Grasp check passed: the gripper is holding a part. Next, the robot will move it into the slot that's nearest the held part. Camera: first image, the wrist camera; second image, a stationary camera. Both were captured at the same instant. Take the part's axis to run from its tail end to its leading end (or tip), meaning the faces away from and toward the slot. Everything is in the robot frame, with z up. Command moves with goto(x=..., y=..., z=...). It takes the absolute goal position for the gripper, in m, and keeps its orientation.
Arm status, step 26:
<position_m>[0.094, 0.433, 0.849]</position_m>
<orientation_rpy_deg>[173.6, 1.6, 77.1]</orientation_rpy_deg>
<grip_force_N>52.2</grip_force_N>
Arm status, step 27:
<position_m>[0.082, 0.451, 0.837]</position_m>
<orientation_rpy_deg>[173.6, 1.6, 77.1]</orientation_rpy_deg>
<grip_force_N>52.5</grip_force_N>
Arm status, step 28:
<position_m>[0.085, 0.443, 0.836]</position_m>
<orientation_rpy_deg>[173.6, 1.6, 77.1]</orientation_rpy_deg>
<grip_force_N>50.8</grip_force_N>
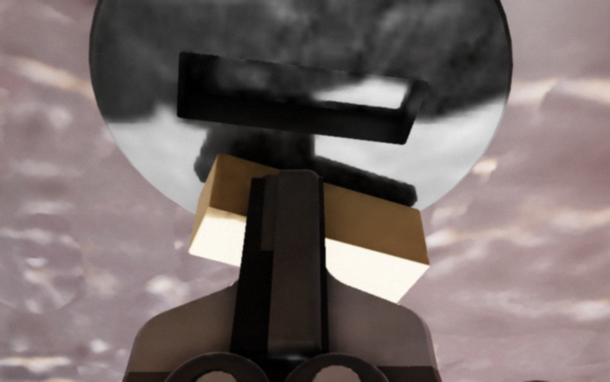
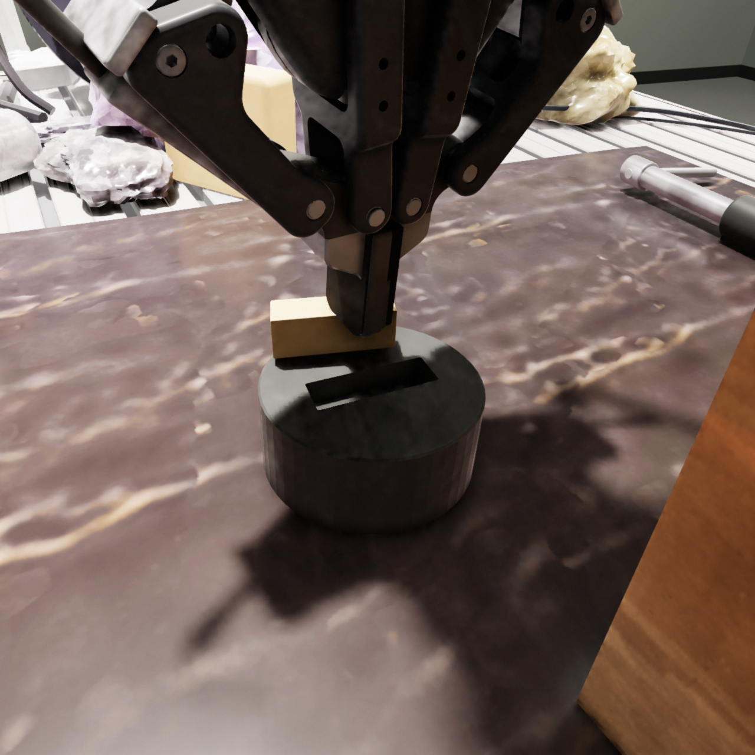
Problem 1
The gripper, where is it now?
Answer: [0.085, 0.443, 0.836]
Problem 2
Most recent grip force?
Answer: 50.8 N
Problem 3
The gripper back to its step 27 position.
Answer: goto(x=0.082, y=0.451, z=0.837)
